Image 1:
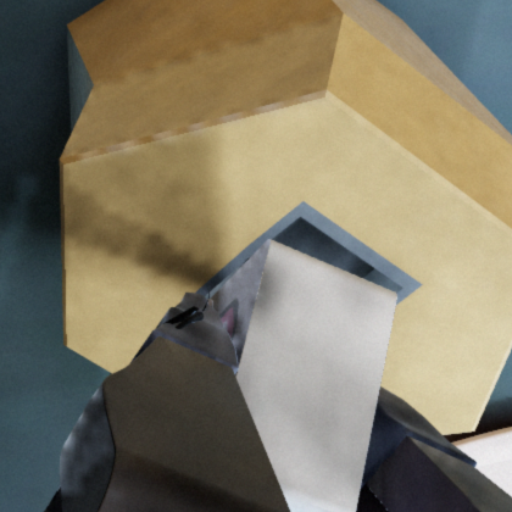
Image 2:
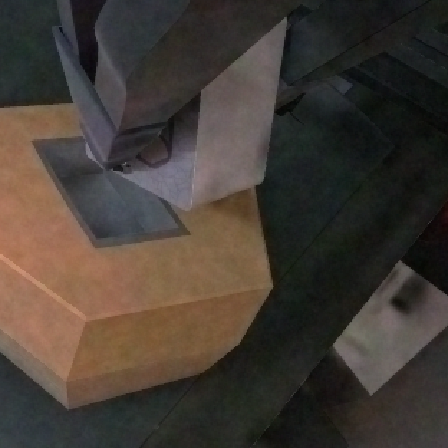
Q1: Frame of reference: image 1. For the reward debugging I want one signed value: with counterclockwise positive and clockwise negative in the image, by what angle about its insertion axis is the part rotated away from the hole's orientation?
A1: 10°

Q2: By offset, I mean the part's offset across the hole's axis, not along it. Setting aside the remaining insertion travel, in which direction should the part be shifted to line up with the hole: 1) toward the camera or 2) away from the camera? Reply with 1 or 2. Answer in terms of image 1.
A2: 2

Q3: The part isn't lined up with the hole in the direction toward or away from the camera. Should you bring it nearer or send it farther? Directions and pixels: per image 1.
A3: Farther

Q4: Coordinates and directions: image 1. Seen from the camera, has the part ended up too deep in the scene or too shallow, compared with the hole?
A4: Too shallow

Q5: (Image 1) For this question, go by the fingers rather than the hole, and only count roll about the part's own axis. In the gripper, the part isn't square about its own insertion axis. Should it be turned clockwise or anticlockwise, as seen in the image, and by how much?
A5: clockwise, 7°

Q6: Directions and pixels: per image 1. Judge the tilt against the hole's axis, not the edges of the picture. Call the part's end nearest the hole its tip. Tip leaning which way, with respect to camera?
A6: Toward the camera.

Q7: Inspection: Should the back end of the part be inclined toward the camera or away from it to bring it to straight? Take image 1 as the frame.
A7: The back end should be inclined 16° toward the camera.

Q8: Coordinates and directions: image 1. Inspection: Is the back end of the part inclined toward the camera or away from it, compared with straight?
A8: The back end is inclined 16° away from the camera.
